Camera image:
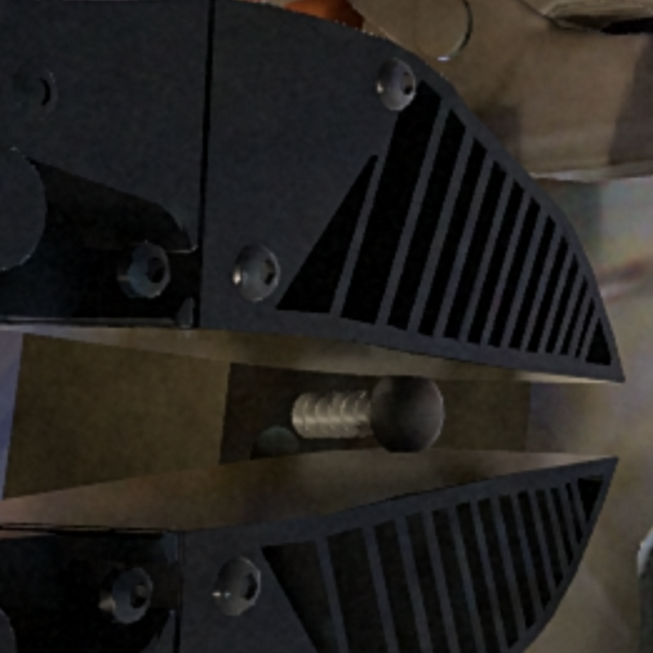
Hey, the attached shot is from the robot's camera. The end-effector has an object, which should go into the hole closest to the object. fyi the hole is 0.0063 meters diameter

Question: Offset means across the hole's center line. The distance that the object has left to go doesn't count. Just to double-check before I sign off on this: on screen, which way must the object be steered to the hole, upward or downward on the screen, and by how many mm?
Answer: Downward, 4 mm
